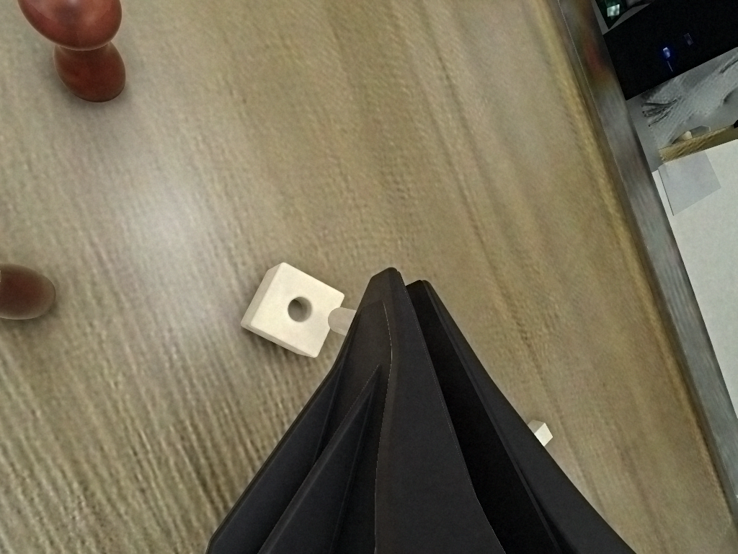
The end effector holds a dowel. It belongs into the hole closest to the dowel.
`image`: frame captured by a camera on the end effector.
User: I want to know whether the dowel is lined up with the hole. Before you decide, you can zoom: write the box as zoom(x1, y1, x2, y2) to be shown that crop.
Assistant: zoom(260, 260, 370, 370)
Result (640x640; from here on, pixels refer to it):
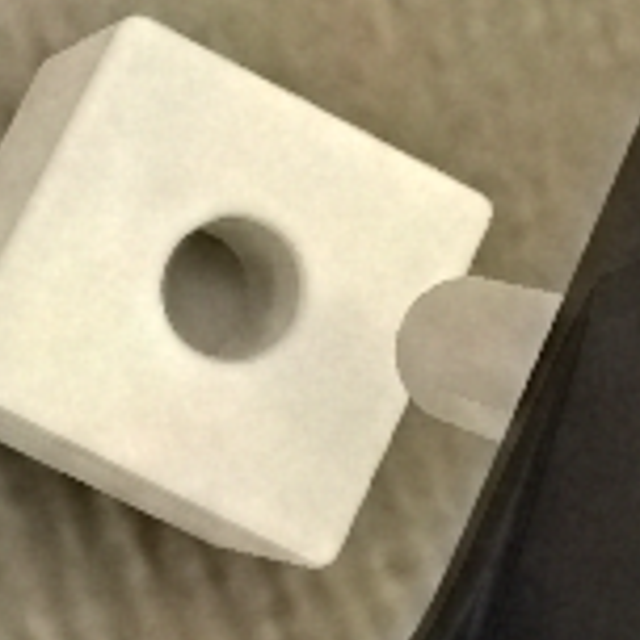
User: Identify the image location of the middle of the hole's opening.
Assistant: (235, 288)
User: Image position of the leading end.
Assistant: (464, 349)
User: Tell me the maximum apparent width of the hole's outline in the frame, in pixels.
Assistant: 149
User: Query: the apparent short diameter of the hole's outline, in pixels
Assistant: 145
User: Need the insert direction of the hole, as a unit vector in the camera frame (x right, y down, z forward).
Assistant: [-0.40, 0.09, 0.91]
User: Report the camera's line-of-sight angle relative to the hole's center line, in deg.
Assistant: 15
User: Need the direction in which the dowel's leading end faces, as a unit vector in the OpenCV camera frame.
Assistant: [-0.36, -0.01, 0.93]
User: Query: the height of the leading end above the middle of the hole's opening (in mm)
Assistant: 27
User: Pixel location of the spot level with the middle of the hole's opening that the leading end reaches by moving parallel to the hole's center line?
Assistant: (328, 352)
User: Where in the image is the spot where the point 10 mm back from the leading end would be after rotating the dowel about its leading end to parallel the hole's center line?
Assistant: (524, 347)
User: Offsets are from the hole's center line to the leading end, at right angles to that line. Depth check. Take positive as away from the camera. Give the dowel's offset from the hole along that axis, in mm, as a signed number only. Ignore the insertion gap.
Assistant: +6
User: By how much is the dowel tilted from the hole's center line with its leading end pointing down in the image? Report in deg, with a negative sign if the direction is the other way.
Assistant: -6
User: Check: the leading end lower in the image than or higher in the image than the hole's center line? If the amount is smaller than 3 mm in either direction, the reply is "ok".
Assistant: lower
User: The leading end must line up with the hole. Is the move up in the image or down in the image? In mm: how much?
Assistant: 5 mm up
